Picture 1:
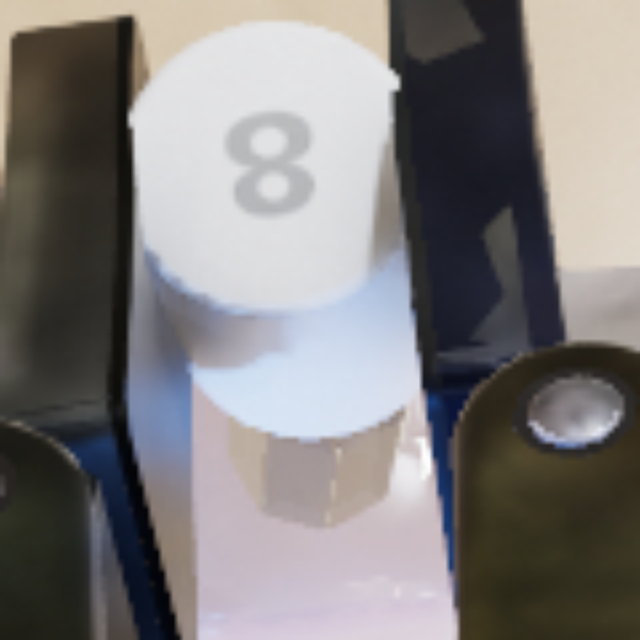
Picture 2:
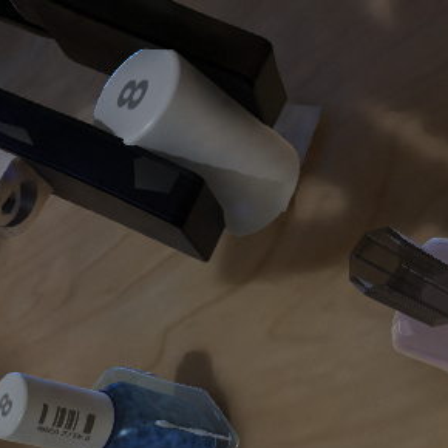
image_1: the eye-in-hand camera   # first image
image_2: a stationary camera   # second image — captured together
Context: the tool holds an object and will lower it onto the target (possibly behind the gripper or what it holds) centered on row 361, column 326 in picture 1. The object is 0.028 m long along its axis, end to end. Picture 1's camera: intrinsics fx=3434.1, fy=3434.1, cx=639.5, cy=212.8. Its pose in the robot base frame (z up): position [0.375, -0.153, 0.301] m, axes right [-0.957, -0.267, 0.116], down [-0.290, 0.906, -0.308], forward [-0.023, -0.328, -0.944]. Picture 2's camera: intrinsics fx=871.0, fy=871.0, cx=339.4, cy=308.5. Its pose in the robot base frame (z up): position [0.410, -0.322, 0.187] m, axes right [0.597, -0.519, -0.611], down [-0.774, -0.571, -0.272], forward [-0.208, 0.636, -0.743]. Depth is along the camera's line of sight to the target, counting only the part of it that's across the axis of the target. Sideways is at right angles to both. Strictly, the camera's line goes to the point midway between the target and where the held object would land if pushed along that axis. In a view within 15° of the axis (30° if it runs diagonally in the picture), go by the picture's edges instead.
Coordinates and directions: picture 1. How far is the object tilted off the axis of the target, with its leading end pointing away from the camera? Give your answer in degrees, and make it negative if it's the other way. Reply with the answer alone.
1
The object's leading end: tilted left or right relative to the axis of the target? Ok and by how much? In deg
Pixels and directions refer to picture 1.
6° right
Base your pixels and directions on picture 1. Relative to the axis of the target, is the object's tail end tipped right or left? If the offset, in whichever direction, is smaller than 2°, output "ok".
Left
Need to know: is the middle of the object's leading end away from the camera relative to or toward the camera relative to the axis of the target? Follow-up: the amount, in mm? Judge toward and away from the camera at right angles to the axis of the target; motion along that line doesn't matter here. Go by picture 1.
4.4 mm toward
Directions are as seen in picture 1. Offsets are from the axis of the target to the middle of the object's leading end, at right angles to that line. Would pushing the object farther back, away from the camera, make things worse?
No
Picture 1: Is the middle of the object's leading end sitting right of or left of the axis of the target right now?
Left
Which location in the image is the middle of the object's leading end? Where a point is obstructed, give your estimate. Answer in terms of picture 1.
(314,300)
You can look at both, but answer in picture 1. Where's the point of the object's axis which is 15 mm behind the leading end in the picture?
(292,230)
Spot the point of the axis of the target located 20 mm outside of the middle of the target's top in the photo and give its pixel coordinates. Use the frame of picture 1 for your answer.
(335,279)
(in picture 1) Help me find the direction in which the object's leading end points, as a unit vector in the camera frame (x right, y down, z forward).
[0.00, 0.29, 0.96]
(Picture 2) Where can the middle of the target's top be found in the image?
(376,260)
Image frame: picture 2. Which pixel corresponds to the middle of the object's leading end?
(256,187)
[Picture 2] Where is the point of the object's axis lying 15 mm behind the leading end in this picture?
(193,140)
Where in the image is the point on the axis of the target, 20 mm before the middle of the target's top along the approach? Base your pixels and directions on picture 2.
(307,223)
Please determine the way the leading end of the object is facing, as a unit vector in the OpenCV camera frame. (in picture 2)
[0.57, 0.38, 0.73]
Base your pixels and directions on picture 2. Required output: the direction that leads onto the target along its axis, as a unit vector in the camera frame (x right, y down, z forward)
[0.61, 0.27, 0.74]
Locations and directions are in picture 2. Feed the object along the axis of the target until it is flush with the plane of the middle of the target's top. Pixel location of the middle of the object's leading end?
(363,246)
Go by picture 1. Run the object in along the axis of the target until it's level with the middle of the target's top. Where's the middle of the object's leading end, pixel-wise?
(303,419)
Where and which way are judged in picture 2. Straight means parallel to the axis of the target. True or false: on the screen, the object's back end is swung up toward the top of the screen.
True
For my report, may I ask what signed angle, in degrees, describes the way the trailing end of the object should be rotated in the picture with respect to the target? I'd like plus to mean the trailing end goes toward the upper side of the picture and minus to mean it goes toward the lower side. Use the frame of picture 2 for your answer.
-6°
